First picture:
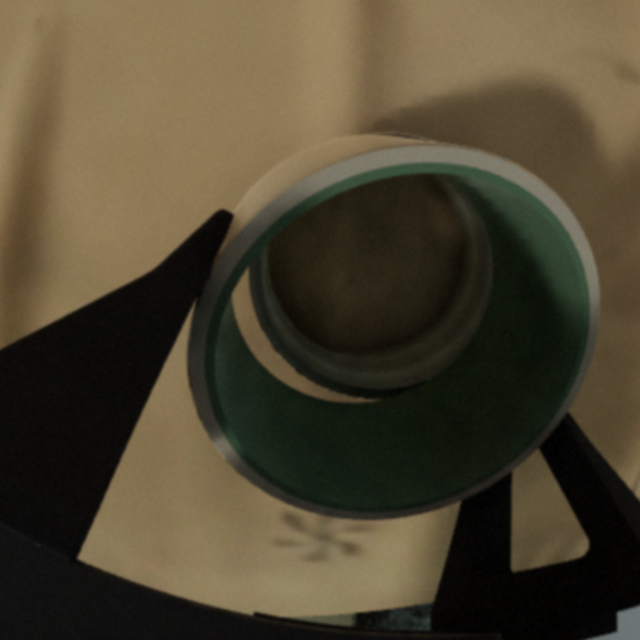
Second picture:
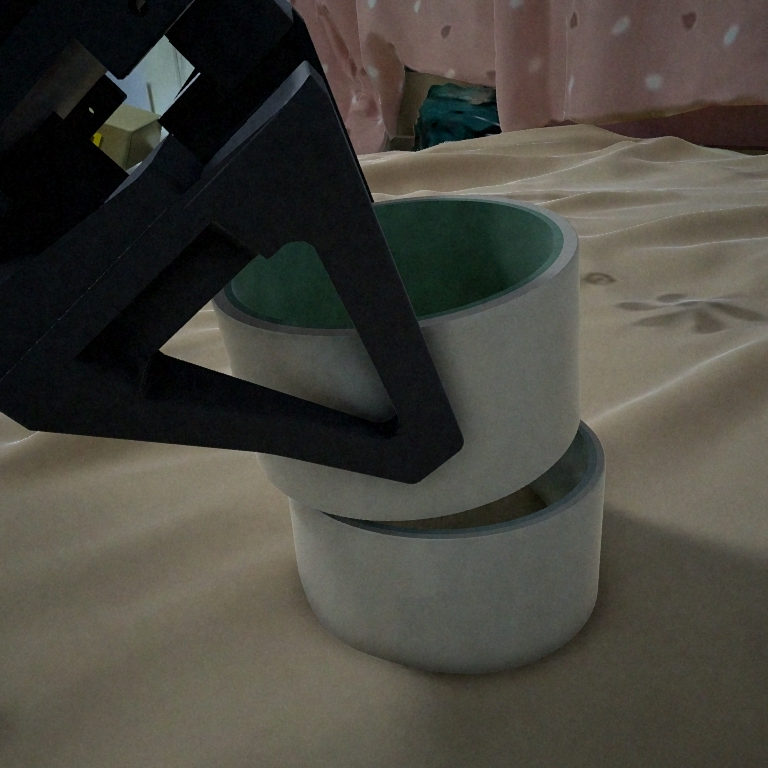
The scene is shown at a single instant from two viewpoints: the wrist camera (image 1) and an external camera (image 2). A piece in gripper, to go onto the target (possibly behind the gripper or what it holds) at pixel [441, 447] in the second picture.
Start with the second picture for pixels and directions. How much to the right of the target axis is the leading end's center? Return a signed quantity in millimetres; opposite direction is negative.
-7.1
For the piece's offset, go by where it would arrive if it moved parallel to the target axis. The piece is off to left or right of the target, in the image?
Left
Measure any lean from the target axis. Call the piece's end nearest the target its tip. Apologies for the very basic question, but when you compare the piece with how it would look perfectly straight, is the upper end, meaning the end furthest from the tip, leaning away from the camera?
No
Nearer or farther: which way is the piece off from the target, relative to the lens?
Farther
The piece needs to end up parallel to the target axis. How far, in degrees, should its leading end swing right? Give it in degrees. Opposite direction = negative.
-4
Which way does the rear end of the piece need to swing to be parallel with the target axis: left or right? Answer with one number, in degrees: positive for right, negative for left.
4
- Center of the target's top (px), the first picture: (389, 272)
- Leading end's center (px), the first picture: (369, 289)
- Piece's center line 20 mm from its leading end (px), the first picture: (386, 317)
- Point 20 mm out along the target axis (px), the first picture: (404, 286)
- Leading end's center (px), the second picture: (414, 412)
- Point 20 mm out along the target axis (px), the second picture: (439, 378)
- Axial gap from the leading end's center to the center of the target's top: 8.6 mm
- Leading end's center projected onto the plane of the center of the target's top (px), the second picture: (415, 441)
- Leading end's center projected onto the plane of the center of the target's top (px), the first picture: (364, 283)
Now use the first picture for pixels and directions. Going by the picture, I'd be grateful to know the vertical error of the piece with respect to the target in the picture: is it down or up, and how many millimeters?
Down, 3.2 mm
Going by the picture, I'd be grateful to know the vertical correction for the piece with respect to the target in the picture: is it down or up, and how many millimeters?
Up, 3.2 mm
